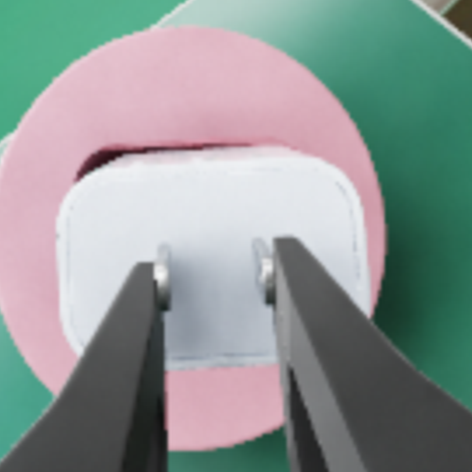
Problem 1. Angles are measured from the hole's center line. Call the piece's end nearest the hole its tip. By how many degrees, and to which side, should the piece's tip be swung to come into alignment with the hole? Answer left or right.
14 degrees, left

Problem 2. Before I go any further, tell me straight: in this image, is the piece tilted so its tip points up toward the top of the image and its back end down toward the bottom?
Yes

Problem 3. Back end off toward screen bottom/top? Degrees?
Toward screen bottom, 6°

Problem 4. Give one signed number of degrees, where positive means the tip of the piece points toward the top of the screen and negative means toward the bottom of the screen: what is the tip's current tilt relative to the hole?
6
